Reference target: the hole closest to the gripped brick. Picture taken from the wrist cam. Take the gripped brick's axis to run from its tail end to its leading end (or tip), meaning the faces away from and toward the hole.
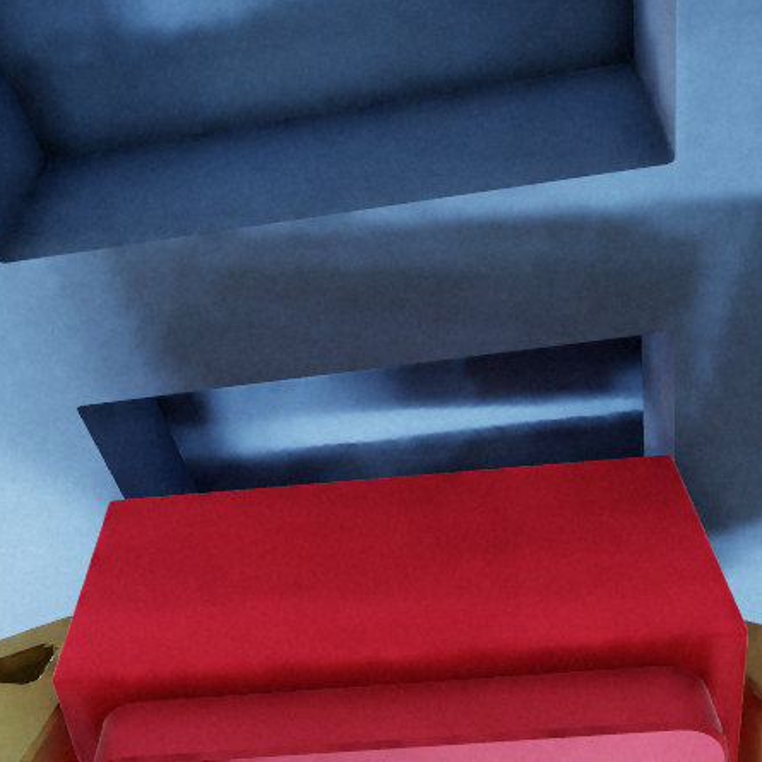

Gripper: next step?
Swing the gripped brick's tail end 13 degrees further from the camera, pivoting on its leading end. Twist it 5 degrees anticlockwise, as seen from its tail end. Move the gripped brick 6.7 mm nearer to the camera. Then guide it straight in.
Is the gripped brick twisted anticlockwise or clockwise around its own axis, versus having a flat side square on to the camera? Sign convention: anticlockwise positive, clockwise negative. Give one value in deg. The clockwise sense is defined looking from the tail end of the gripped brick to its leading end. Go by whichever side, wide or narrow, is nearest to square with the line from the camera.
3
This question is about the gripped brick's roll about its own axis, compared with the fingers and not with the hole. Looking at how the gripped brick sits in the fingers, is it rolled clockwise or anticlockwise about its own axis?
Anticlockwise
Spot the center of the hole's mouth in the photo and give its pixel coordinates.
[396, 497]
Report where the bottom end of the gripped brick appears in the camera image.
[401, 614]
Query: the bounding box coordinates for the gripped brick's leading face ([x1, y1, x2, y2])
[107, 453, 672, 748]
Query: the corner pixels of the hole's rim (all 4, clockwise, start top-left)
[75, 406], [674, 330], [673, 577], [190, 621]
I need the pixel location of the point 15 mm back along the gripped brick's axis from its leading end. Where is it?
[408, 759]
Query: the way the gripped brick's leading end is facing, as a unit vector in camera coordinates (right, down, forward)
[0.02, -0.46, 0.89]
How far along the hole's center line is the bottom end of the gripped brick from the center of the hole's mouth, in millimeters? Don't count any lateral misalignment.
7.9 mm
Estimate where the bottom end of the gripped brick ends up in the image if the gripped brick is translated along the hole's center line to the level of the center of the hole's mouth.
[399, 541]
